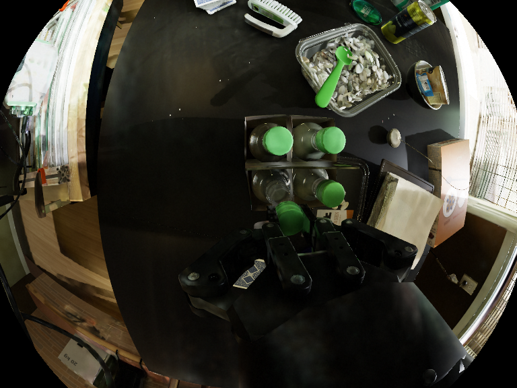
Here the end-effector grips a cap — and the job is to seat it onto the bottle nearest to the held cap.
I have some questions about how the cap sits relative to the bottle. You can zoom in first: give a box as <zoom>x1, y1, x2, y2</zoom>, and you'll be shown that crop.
<zoom>230, 170, 330, 270</zoom>
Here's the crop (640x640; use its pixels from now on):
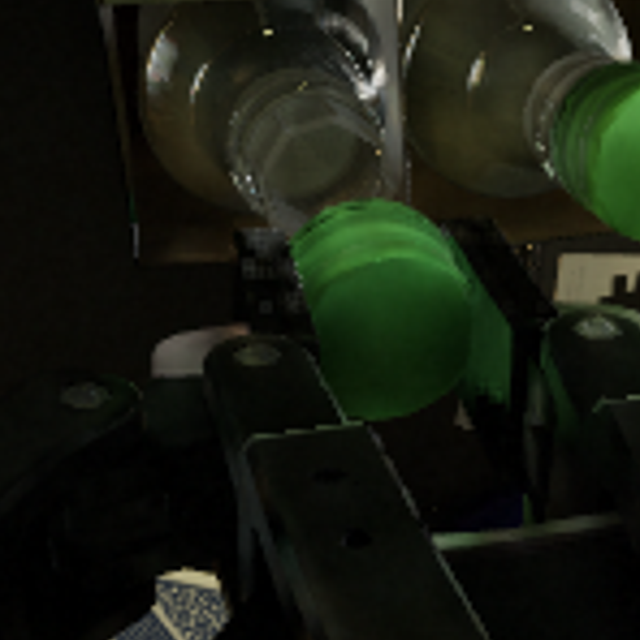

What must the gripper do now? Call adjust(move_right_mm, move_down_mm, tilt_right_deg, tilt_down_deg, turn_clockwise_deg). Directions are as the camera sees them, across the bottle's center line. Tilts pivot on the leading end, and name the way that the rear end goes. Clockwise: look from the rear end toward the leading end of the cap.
adjust(-4.4, -12.4, 0, -9, 0)
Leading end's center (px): x=363, y=278
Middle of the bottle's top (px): x=328, y=183
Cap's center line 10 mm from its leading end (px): x=376, y=314
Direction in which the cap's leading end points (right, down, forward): [-0.05, -0.39, 0.92]
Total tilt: 9°
